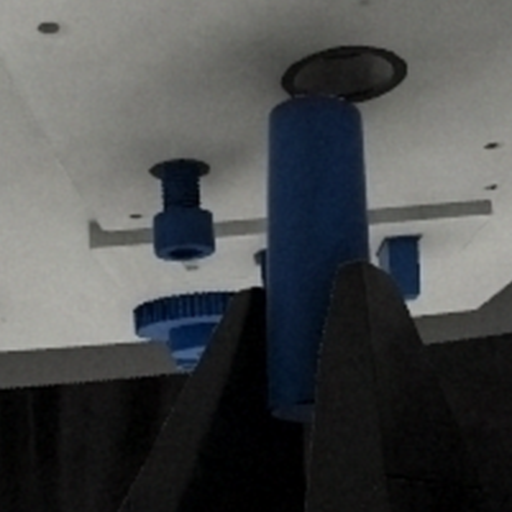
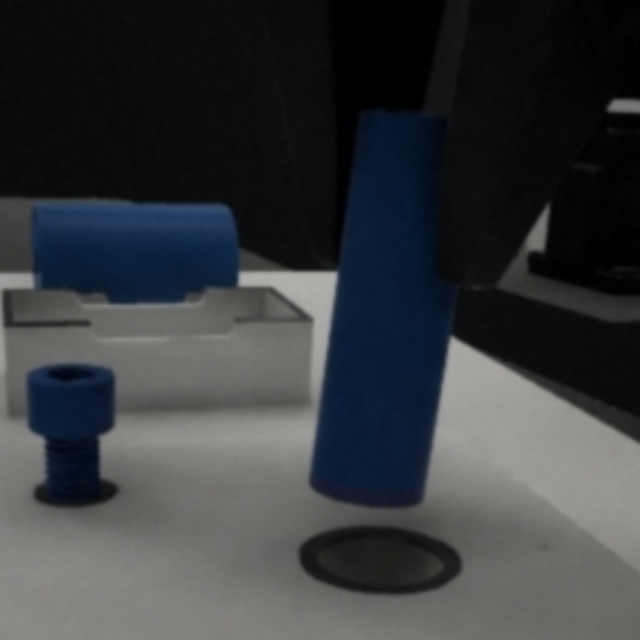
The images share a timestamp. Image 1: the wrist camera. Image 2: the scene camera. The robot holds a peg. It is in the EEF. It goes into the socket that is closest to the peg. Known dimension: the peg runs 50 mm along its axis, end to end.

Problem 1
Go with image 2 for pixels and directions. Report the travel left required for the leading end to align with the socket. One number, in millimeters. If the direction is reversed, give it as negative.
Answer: -3
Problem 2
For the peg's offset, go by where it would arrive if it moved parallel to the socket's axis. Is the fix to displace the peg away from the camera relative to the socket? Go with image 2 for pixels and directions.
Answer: No
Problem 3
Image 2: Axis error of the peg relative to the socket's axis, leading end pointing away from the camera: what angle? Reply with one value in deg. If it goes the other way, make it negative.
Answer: -8
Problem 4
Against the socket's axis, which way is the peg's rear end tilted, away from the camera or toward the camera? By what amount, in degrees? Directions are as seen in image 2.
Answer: 8° away
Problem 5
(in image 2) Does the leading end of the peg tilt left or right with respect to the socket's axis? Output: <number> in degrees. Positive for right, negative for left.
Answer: -5
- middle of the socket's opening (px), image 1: x=344, y=77
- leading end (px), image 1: x=314, y=117
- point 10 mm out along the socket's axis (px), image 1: x=351, y=130
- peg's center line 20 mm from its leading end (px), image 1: x=316, y=226
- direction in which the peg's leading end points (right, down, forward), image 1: [-0.02, -0.92, 0.40]
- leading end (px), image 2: x=365, y=493
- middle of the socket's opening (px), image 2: x=380, y=557
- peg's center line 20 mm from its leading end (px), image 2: x=386, y=349
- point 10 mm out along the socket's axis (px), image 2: x=384, y=487
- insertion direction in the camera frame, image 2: [-0.04, 0.95, 0.31]
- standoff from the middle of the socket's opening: 7 mm
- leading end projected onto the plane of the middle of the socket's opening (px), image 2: x=362, y=540
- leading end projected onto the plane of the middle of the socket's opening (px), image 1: x=310, y=80
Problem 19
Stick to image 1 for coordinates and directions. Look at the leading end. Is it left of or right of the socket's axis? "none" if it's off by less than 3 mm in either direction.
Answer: left
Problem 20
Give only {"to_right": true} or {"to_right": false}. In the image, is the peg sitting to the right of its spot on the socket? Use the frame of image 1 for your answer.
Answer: {"to_right": false}
